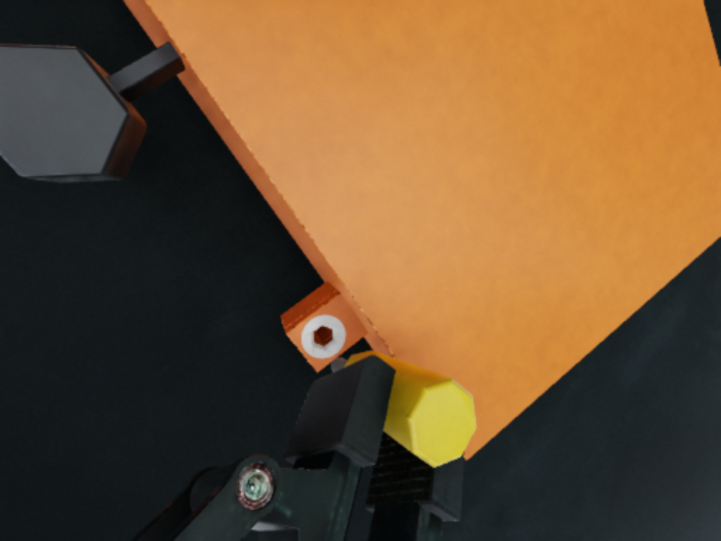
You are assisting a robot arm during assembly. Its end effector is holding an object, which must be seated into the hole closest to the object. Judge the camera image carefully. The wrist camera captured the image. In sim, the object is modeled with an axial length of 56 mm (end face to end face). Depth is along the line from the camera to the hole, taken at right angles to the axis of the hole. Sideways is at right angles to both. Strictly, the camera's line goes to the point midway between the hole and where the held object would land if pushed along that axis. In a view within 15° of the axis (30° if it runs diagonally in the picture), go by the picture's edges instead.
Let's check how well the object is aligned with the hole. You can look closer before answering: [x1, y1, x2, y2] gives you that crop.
[230, 260, 380, 410]
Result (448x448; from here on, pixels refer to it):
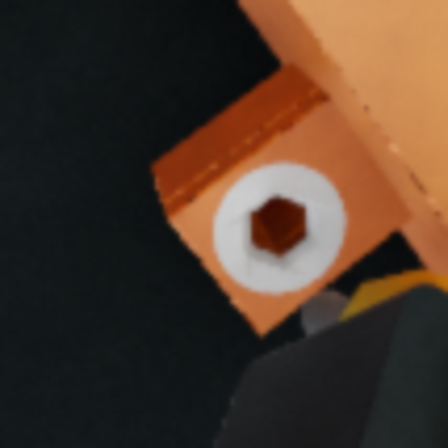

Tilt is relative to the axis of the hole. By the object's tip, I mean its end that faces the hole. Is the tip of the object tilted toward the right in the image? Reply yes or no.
no

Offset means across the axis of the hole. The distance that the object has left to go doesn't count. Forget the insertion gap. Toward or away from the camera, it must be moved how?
Toward the camera

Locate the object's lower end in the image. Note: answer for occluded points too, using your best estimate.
(311, 307)

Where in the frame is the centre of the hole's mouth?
(280, 228)

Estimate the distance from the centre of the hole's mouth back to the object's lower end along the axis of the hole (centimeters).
1.11

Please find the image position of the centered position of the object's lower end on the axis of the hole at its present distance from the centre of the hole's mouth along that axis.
(301, 264)

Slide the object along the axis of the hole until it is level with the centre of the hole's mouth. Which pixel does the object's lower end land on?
(289, 269)
